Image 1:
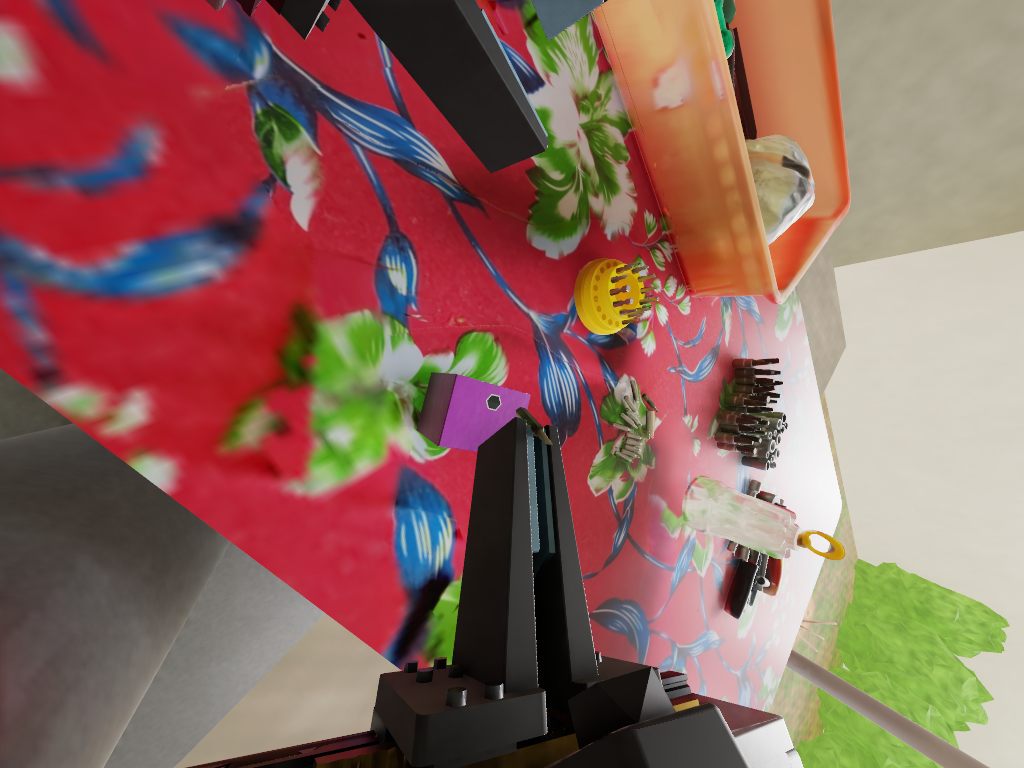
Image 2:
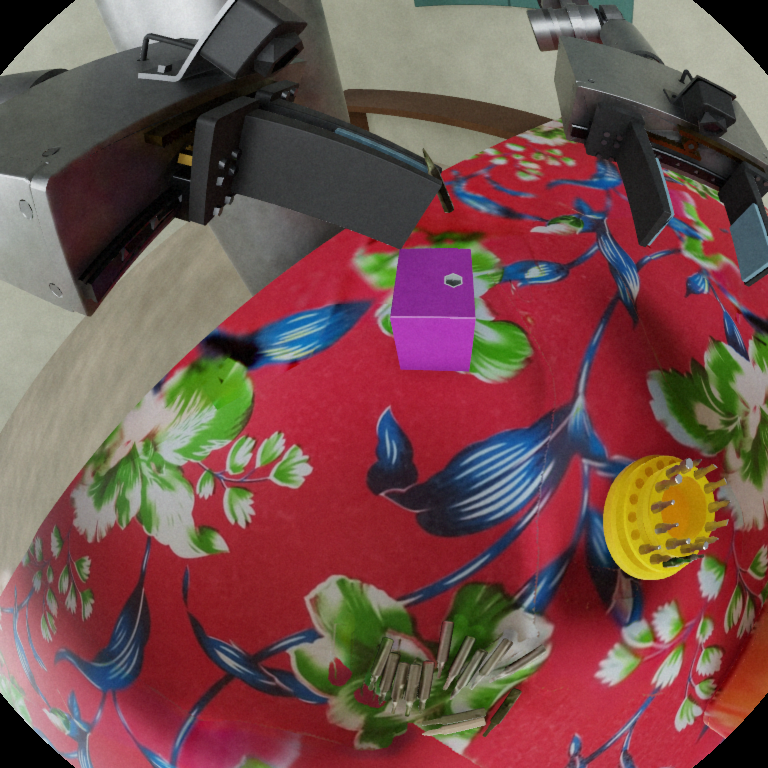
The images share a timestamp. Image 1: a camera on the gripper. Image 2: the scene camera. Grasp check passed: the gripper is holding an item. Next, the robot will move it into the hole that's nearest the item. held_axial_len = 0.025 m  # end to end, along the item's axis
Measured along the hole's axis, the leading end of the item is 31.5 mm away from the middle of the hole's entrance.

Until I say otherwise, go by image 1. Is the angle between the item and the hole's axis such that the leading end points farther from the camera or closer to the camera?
farther
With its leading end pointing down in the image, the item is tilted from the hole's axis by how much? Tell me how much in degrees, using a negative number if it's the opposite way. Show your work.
Leading end at (520, 411)
20 mm back along its center line: (542, 436)
If it were straight, that would be at (553, 419)
The difference has a component of 18.9 px down in the image
At about 3.09 px/mm, that's 18.9 / 3.09 = 6.1 mm
Its rear end leans asin(6.1 / 20) = 18° that way, so its leading end points up in the image
Answer: -18
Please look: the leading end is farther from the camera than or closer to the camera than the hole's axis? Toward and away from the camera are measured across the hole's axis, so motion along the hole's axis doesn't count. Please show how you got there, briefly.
Image 1: leading end at (520, 411), hole at (493, 402)
Image 2: leading end at (449, 210), hole at (453, 280)
Let g be the gap along the axis, d the offset away from image 1's camera, and s the offset downward in image 1
s ≈ 1.1 mm
In image 1 it looks 10.8 mm out along the axis: 0.47 g + 0.88 d - 0.01 s = 10.8
In image 2 it looks 25.7 mm out along the axis: 0.72 g - 0.7 d - 0.02 s = 25.7
Solving: g = 31.4 mm, d = -4.5 mm
Answer: closer
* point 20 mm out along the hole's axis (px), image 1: (515, 407)
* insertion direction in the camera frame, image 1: [-0.51, -0.05, 0.86]
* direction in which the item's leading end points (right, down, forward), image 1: [-0.33, -0.32, 0.89]
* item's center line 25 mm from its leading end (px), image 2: (423, 149)
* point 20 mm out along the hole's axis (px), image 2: (453, 242)
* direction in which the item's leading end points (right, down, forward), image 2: [0.43, 0.54, 0.72]
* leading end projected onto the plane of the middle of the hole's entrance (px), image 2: (450, 272)
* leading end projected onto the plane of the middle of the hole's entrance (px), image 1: (485, 402)
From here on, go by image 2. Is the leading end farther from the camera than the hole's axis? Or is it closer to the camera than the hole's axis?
farther
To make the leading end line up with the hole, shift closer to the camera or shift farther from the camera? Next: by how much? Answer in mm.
closer, 4.5 mm
